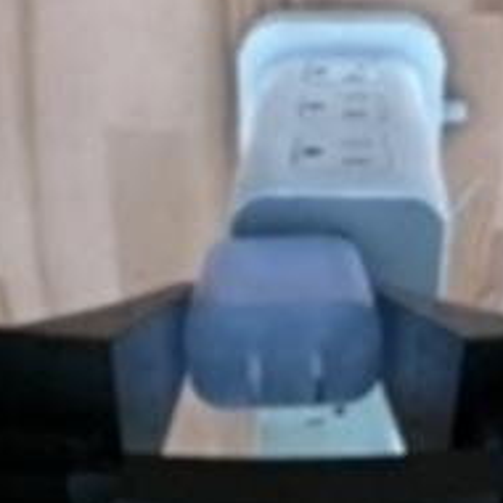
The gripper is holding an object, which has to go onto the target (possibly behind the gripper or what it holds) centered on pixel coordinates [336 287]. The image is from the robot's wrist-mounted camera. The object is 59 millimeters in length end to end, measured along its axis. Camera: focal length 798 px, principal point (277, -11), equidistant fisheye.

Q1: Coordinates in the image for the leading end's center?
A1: (280, 283)
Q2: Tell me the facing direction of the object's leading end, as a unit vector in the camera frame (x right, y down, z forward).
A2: [-0.02, -0.03, 1.00]
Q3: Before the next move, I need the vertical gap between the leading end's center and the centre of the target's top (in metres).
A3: 0.0071 m
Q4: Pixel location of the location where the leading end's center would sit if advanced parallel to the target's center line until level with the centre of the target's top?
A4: (282, 269)
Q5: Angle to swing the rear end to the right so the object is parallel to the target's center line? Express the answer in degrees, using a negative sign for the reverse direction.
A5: -5
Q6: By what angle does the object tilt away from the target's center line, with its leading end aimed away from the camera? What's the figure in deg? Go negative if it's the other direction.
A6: 11
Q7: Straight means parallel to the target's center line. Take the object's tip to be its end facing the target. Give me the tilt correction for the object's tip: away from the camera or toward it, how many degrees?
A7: Toward the camera, 11°
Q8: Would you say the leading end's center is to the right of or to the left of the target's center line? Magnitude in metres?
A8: Left, 0.0151 m
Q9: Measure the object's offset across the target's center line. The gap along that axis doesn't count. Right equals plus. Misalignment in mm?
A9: -15.1 mm
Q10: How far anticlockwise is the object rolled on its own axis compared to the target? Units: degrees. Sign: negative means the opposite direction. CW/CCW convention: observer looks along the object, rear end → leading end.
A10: 2
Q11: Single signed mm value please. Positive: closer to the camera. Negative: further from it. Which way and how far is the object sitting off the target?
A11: 4.6
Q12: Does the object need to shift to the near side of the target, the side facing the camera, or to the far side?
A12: far
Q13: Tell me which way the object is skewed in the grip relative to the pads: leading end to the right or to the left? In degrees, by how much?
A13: 0°
